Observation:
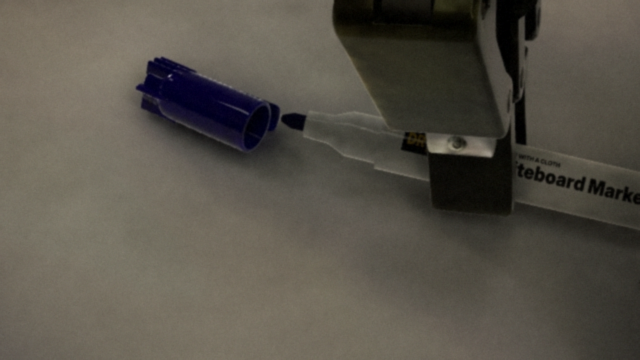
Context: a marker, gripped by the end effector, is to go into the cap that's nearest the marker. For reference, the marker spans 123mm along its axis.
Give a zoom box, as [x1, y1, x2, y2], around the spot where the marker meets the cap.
[200, 0, 400, 200]
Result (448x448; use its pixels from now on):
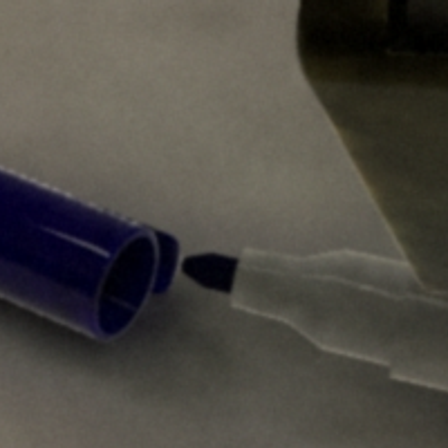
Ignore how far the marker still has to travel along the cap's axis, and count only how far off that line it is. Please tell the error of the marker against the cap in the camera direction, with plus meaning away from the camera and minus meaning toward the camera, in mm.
-6.1 mm
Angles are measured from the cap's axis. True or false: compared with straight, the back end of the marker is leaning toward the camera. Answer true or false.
false
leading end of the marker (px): (180, 263)
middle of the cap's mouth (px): (126, 285)
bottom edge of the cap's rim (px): (106, 333)
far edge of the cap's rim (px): (146, 293)
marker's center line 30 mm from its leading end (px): (418, 318)
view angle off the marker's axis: 79°
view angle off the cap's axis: 65°
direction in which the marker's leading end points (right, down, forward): [-0.96, -0.23, 0.15]
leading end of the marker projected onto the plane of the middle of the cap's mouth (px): (123, 239)
